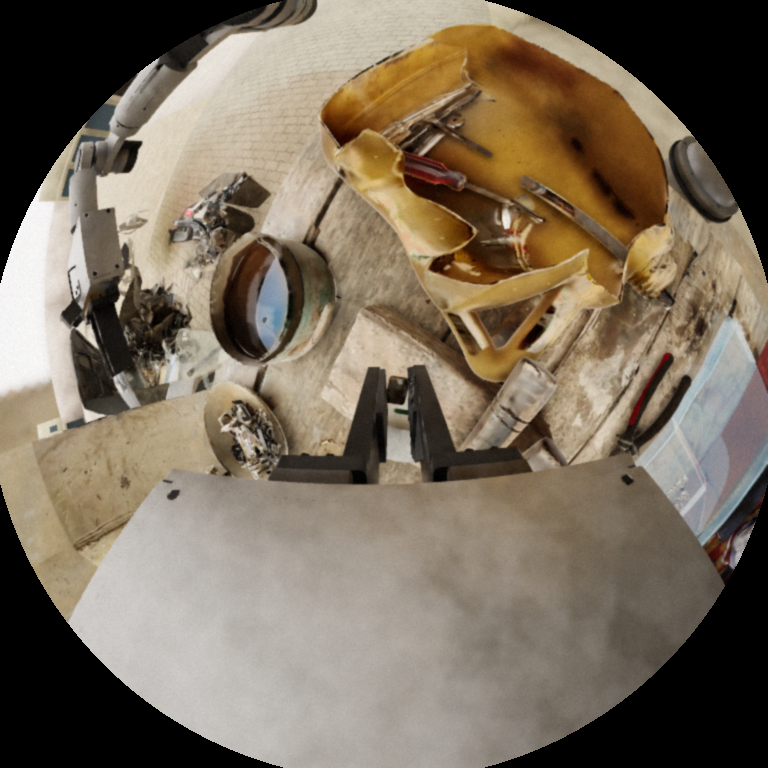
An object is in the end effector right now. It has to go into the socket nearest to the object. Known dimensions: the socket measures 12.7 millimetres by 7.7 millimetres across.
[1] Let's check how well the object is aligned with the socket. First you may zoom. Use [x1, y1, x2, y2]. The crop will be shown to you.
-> [330, 350, 430, 450]
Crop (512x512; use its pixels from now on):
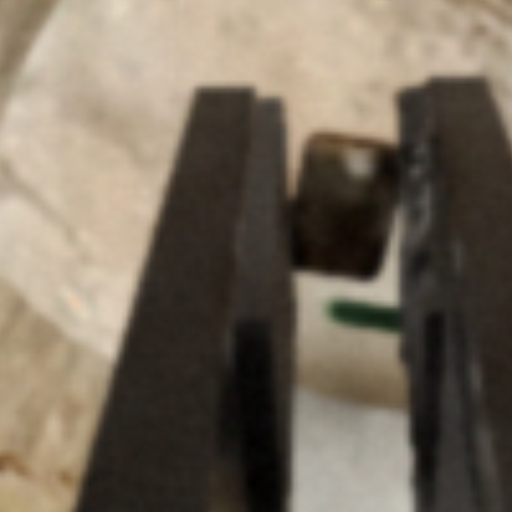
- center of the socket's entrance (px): (380, 317)
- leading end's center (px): (330, 269)
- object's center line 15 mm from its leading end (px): (356, 150)
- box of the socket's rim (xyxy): [330, 297, 432, 337]
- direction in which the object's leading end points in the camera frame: [-0.16, 0.87, 0.47]
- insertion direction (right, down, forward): [-0.16, 0.94, 0.30]
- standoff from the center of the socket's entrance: 12 mm
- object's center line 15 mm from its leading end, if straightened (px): (355, 140)
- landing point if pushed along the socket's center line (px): (311, 368)
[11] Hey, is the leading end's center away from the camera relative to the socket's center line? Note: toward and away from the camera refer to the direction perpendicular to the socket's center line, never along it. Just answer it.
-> no
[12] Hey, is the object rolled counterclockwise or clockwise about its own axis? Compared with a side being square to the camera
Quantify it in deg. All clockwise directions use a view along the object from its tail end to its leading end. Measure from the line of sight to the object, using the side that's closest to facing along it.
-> counterclockwise, 7 degrees
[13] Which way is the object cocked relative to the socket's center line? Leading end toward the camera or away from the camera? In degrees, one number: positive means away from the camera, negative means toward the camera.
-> 11
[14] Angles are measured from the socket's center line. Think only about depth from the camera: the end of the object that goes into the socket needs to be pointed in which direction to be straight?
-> Toward the camera
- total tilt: 11 degrees
